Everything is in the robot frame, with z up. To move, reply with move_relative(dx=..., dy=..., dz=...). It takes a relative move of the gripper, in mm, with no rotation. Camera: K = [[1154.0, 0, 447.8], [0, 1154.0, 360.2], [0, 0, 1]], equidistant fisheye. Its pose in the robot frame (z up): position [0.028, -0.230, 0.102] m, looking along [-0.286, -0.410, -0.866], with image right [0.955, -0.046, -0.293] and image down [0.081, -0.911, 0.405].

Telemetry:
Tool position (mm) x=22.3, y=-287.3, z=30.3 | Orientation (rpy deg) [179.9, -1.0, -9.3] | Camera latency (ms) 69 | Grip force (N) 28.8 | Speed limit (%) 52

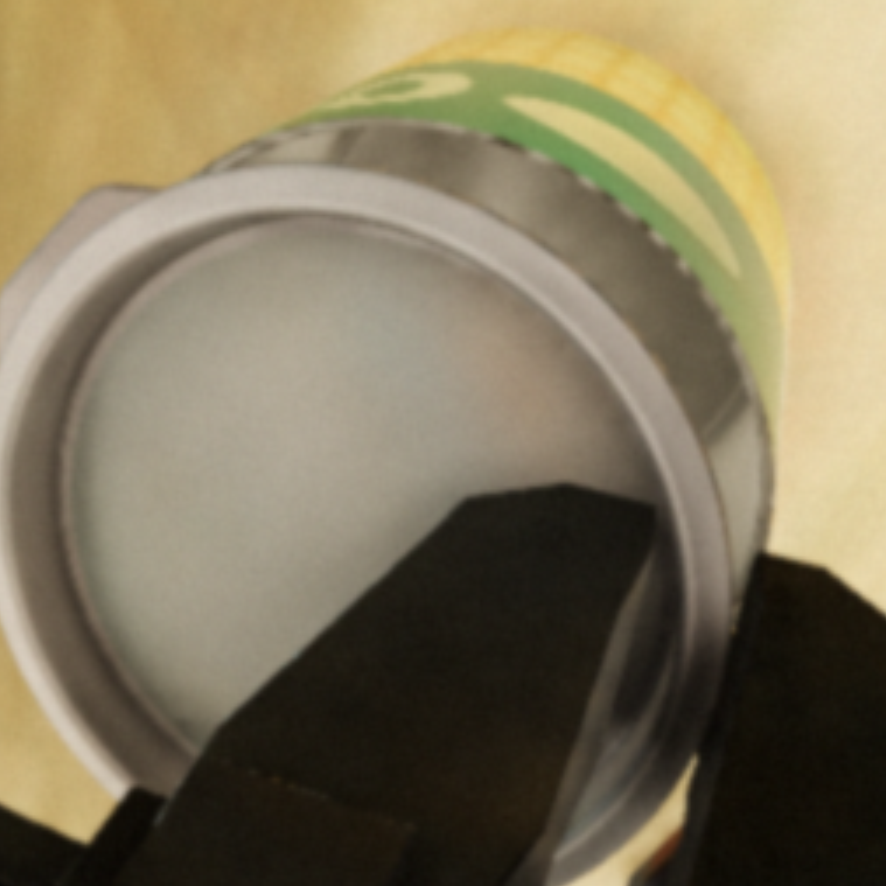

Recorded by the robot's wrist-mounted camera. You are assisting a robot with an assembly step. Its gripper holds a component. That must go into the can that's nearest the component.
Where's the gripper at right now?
x=22.3, y=-287.3, z=30.3
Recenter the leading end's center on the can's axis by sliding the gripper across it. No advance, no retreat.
move_relative(dx=1.7, dy=1.8, dz=0.0)
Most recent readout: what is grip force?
28.8 N
